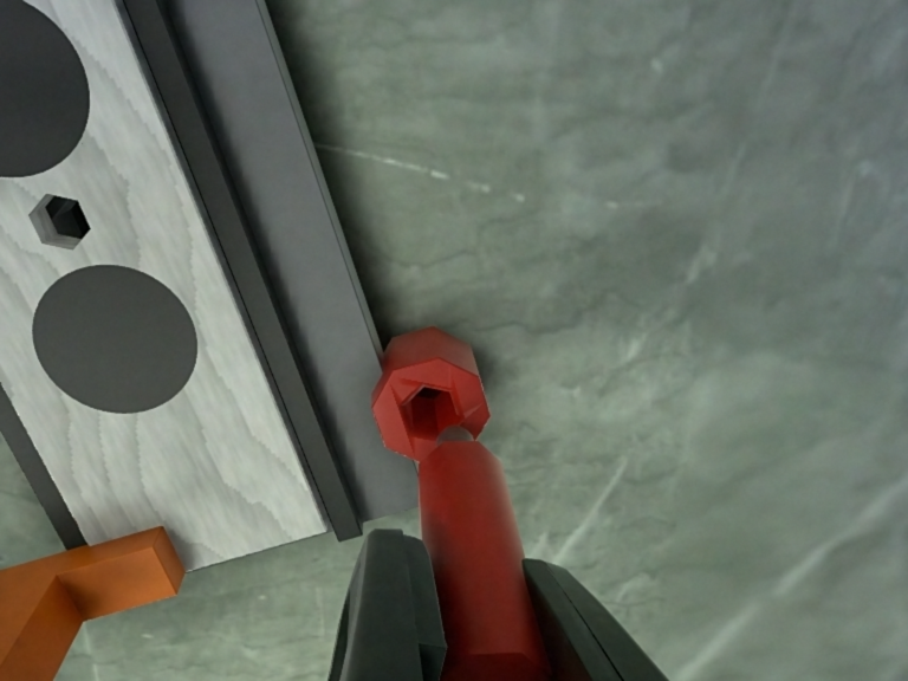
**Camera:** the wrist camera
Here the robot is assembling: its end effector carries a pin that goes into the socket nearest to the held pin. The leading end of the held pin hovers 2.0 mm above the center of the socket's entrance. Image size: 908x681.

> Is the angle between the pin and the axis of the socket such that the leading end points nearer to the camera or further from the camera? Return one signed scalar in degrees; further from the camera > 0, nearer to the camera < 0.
-0.5
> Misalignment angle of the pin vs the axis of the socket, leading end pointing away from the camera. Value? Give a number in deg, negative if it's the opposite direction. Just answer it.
-0.5
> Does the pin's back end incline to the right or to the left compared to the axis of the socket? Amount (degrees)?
Left, 0.9°
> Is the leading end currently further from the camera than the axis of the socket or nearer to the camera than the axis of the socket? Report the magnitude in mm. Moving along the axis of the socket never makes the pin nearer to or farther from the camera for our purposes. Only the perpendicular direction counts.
Further, 3 mm
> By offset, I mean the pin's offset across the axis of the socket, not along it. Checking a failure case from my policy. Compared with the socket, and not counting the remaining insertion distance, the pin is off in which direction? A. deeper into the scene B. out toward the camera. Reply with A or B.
A
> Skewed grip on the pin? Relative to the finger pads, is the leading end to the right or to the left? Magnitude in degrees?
Right, 0.1°
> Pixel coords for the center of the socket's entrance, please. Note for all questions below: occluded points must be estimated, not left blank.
(431, 412)
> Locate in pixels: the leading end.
(453, 434)
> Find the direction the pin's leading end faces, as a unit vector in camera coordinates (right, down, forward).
[-0.07, -0.36, 0.93]
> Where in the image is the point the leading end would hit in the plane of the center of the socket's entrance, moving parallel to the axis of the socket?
(452, 429)
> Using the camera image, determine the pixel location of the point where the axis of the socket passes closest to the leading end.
(432, 418)
